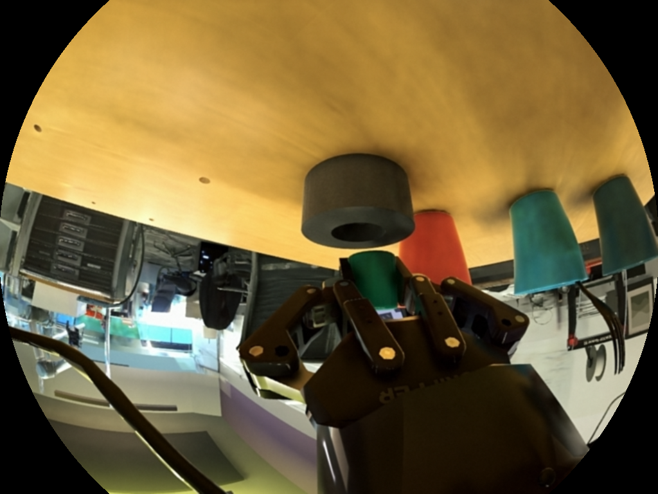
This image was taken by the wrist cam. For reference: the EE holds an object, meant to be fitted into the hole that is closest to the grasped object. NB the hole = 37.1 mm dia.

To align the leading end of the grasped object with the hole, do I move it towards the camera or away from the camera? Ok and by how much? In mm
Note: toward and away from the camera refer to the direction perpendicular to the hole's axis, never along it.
towards, 14 mm
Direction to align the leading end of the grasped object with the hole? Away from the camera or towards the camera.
towards
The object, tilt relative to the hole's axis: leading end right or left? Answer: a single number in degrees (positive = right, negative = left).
-1
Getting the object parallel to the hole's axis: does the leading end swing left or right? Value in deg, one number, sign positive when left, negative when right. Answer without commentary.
-1
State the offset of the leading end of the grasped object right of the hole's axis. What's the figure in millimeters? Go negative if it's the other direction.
9
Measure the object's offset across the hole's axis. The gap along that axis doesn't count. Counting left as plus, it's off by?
-9 mm
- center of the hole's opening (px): (358, 233)
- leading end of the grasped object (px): (371, 256)
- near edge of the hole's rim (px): (357, 222)
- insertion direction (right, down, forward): [0.01, -0.96, 0.29]
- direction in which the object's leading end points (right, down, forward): [-0.01, -0.95, 0.31]
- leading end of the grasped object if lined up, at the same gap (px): (358, 251)
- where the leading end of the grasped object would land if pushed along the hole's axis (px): (370, 239)
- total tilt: 2°
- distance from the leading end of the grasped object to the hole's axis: 16 mm
